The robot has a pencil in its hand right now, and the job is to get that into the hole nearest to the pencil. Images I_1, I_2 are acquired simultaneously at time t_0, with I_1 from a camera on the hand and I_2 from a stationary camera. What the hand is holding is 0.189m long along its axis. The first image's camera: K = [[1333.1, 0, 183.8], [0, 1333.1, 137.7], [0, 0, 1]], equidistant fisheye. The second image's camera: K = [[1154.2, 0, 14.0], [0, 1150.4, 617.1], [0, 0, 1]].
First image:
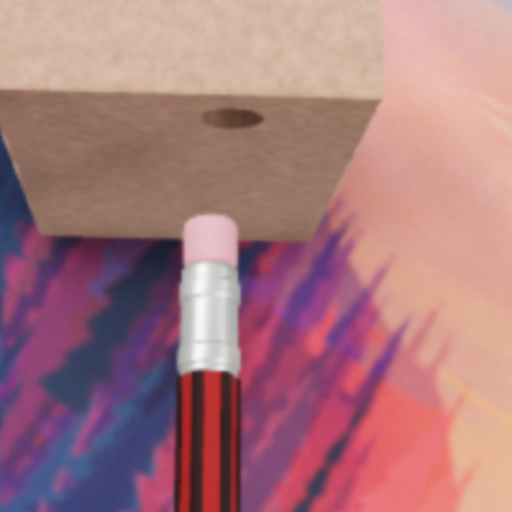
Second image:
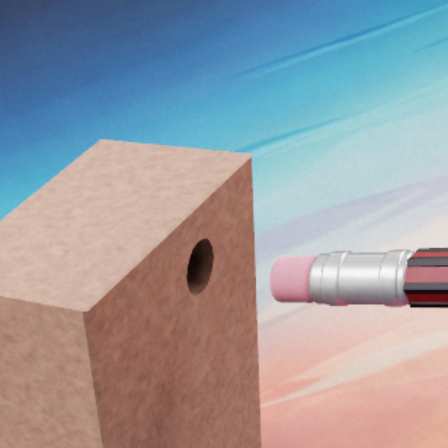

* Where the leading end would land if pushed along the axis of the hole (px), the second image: [192, 265]
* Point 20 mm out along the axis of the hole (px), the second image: [312, 284]
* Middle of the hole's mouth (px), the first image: [230, 118]
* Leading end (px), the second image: [277, 279]
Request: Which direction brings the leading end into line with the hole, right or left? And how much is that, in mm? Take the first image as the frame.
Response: Right, 2.6 mm
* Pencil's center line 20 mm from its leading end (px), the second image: [400, 278]
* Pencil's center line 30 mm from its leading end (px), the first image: [208, 437]
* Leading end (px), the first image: [210, 222]
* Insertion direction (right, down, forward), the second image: [-0.81, -0.29, 0.51]
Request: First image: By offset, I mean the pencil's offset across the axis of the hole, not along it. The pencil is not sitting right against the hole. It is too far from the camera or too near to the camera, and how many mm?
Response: Too near to the camera, by 1.8 mm.
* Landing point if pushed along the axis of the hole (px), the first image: [212, 114]
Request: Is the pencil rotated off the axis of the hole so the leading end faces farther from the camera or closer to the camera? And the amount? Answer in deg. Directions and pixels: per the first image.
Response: Farther, 9.3°
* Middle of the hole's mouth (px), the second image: [200, 267]
